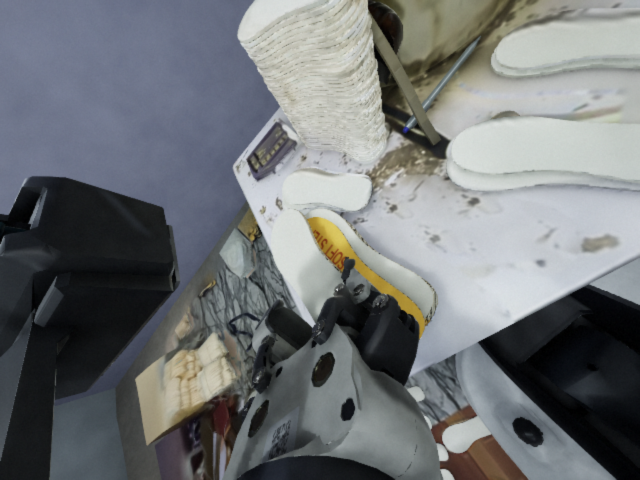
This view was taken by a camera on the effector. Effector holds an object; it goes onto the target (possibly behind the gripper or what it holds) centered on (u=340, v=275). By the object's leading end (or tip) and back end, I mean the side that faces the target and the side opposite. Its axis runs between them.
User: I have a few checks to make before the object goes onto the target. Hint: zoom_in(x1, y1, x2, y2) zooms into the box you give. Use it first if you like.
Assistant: zoom_in(200, 140, 490, 430)
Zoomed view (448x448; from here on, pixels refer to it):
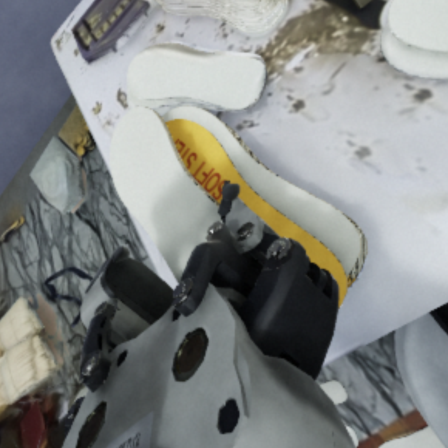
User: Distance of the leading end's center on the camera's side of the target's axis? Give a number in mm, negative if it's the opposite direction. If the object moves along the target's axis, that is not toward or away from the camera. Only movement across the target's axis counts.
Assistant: -30.5
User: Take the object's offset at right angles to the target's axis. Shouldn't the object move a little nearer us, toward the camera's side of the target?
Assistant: Yes
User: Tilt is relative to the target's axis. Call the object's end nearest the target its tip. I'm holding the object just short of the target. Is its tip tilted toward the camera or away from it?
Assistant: Toward the camera.
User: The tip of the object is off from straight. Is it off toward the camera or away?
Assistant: toward
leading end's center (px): x=162, y=194
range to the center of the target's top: 23.2 cm
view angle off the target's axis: 24 deg
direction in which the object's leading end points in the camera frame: [0.72, 0.21, 0.66]
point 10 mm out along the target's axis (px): x=211, y=208
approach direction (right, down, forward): [0.50, 0.22, 0.84]
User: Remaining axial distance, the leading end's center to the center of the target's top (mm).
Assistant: Unclear at this size: roughly 11 to 35 mm. A closer look would settle it.
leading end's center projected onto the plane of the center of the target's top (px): x=184, y=198
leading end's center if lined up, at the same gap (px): x=197, y=206
